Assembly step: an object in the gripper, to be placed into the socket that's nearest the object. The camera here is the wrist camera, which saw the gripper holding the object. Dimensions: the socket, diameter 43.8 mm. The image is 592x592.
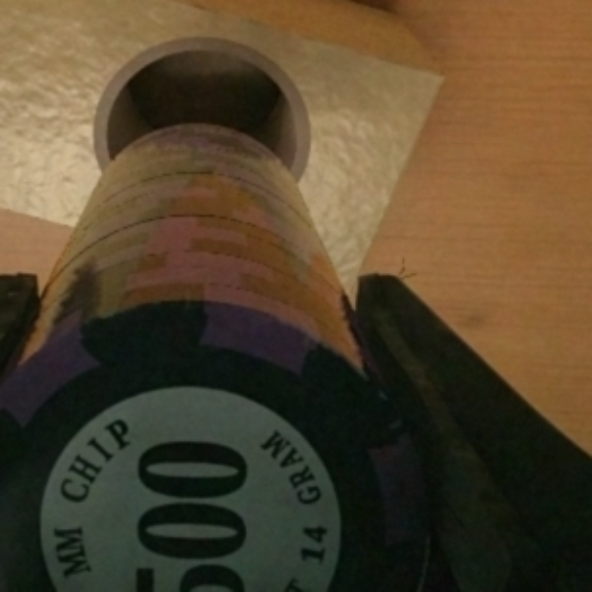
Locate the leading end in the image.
(196, 233)

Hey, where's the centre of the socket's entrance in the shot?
(201, 140)

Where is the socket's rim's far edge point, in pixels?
(197, 223)

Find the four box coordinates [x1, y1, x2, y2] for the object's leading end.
[85, 123, 308, 340]

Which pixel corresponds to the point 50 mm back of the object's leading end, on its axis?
(192, 398)

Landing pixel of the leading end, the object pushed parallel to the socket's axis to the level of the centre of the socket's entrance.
(201, 137)

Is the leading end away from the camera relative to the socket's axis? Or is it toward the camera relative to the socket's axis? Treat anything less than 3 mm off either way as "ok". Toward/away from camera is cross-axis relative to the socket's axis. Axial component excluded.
ok

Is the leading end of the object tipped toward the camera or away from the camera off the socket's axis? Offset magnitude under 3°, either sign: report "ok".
away

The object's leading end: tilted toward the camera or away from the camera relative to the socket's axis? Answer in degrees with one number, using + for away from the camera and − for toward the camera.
13
